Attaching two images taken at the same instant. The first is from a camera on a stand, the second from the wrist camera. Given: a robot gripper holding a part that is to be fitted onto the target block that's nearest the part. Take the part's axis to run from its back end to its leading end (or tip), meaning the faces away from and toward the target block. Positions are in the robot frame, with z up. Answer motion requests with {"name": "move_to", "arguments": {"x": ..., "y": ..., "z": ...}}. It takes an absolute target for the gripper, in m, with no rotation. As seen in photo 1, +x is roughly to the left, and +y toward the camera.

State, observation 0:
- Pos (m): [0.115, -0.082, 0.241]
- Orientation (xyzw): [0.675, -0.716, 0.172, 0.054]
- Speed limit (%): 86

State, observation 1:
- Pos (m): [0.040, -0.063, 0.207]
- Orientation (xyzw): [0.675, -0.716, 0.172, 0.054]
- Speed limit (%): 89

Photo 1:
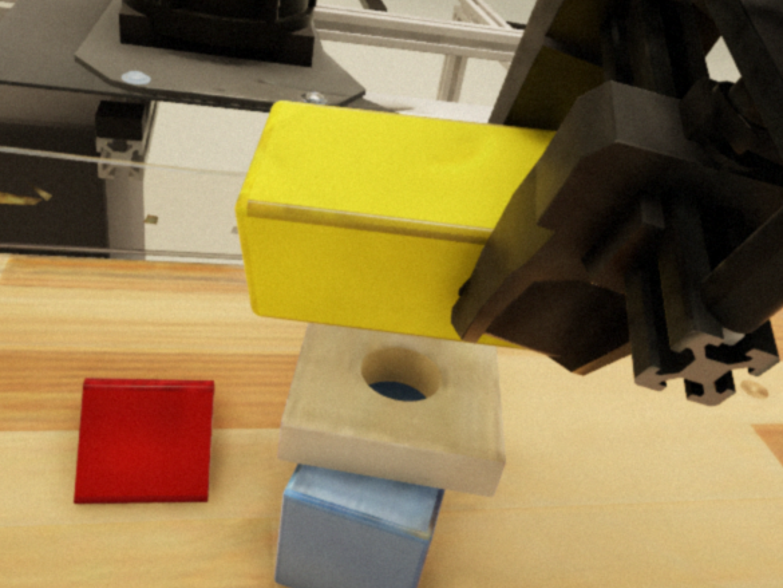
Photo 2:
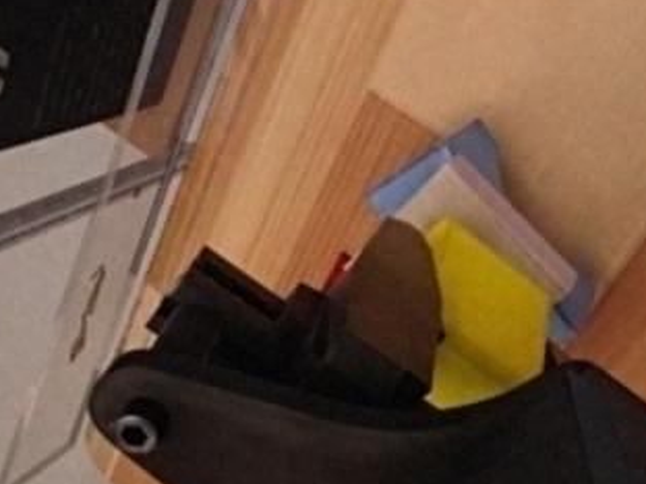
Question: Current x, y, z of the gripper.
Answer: [0.040, -0.063, 0.207]
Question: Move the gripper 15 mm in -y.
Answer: {"name": "move_to", "arguments": {"x": 0.040, "y": -0.078, "z": 0.207}}
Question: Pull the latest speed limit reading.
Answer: 89%
